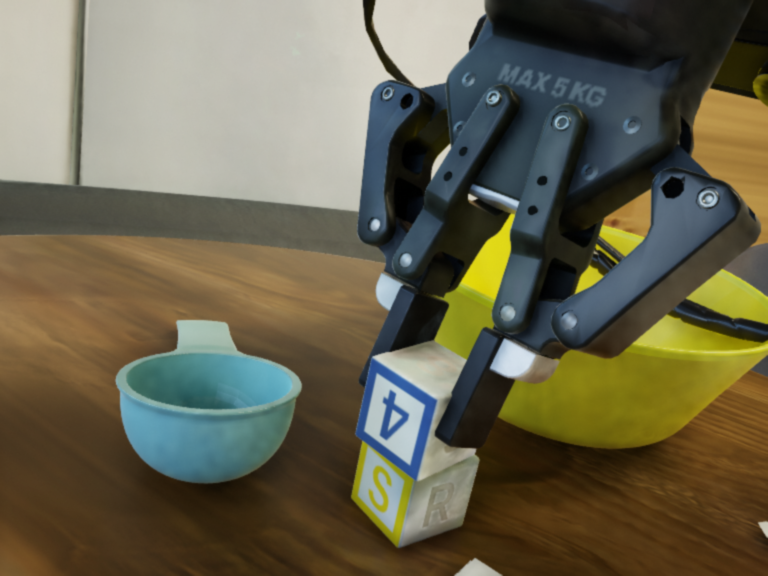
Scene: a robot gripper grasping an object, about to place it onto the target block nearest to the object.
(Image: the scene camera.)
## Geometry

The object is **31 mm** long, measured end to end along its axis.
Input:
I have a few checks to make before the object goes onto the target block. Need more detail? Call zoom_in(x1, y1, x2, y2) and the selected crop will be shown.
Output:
zoom_in(320, 280, 580, 540)
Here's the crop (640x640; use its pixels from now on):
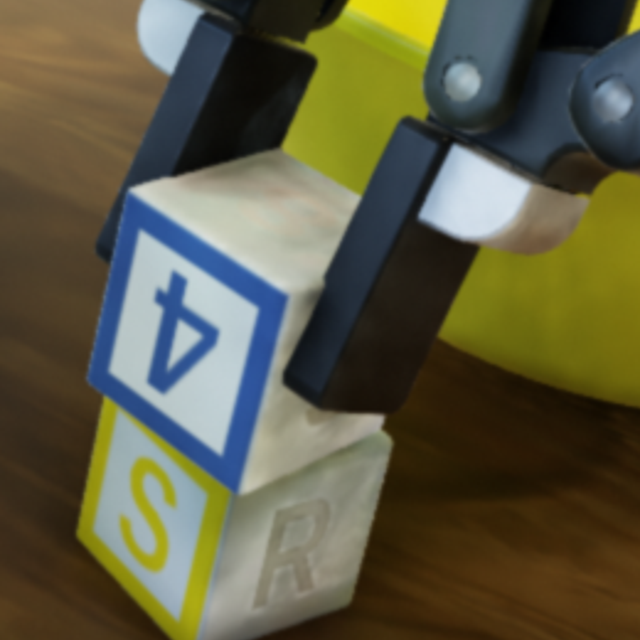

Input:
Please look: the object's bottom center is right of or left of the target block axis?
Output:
Left

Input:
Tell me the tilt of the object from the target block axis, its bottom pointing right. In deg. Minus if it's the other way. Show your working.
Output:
Bottom at (233, 407)
30 mm back along its center line: (279, 215)
If it were straight, that would be at (276, 215)
The difference has a component of 2.3 px right
At about 7.66 px/mm, that's 2.3 / 7.66 = 0.3 mm
Its back end leans asin(0.3 / 30) = 1° that way, so its bottom points left
So: -1

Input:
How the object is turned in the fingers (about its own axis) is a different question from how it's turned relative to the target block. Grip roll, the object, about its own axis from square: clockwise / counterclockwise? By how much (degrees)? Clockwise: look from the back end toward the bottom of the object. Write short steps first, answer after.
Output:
Across its bottom, its midline runs from (158, 354) to (314, 465)
Square in the fingers, that would run from (159, 353) to (313, 465)
So it's rolled about 1° counterclockwise
So: 1 degree counterclockwise

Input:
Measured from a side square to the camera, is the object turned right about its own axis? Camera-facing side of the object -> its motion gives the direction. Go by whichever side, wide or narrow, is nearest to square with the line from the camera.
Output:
No

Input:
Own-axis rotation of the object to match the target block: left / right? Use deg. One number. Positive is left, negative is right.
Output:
9

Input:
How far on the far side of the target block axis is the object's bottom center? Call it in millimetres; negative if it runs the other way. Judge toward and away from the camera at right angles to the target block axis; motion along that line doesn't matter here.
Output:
-6.7

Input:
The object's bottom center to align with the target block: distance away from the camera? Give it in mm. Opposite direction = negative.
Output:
6.7

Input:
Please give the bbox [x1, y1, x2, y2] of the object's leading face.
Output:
[80, 327, 385, 501]

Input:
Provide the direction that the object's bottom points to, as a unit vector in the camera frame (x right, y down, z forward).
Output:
[-0.18, 0.91, 0.36]

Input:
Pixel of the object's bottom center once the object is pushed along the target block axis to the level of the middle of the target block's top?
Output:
(229, 424)
